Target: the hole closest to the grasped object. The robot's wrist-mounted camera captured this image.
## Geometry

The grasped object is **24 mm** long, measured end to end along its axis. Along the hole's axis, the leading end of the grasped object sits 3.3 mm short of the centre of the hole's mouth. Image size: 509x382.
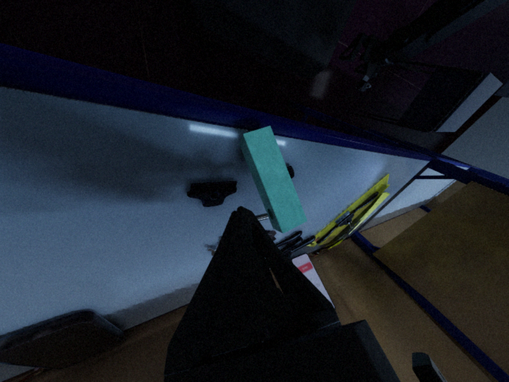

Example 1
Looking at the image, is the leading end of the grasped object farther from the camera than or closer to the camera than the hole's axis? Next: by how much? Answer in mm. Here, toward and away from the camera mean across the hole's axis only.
Hard to tell from this view: probably between 13 mm closer and 0 mm. I'd look again from closer, or from another side.
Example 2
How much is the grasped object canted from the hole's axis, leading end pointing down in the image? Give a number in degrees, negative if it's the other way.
12
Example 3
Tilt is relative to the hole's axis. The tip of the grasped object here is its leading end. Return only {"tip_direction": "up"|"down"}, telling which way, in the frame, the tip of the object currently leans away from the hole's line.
{"tip_direction": "down"}
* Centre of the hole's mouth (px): (270, 214)
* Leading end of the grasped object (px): (267, 215)
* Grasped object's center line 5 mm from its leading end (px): (262, 217)
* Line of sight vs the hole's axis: 74 degrees
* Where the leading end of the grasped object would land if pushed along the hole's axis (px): (271, 214)
